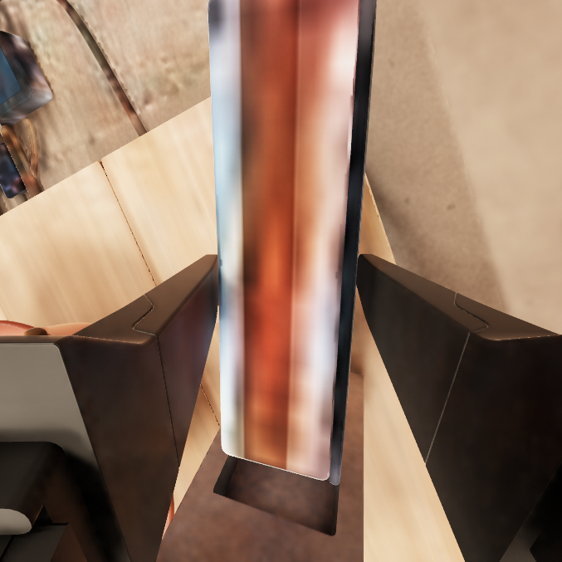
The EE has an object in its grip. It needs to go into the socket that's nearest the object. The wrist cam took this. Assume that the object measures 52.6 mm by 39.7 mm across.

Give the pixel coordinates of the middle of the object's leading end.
(294, 414)
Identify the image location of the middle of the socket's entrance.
(288, 445)
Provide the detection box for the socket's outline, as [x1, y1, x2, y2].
[211, 386, 345, 537]
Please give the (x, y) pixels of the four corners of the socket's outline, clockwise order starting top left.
(259, 386), (345, 410), (335, 537), (211, 492)
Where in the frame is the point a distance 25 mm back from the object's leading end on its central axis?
(296, 358)
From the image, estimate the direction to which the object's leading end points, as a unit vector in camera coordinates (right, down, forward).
[-0.01, 0.97, 0.24]
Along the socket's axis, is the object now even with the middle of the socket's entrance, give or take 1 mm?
No
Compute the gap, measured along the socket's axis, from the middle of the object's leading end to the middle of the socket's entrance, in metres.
0.0159
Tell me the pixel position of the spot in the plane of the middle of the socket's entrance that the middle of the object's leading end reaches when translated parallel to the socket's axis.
(290, 445)
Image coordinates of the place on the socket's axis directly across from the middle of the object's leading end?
(292, 413)
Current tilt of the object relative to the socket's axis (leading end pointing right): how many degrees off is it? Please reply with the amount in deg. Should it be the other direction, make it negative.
5.0
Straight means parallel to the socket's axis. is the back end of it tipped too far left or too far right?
left
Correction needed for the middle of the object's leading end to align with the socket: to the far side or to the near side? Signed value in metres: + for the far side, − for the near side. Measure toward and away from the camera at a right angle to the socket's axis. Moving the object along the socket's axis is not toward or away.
-0.0002
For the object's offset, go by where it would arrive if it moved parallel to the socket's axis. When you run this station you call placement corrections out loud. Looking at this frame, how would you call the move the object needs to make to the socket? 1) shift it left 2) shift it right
1
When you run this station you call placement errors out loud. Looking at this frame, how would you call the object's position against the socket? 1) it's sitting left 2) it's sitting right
2
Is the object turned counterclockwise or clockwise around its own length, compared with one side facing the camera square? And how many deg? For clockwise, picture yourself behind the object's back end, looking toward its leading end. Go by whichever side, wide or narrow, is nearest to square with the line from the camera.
10.8° clockwise
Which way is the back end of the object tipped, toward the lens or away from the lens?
Away from the lens
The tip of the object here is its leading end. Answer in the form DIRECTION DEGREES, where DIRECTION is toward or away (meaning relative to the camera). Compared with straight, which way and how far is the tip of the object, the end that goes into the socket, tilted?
toward 2.3
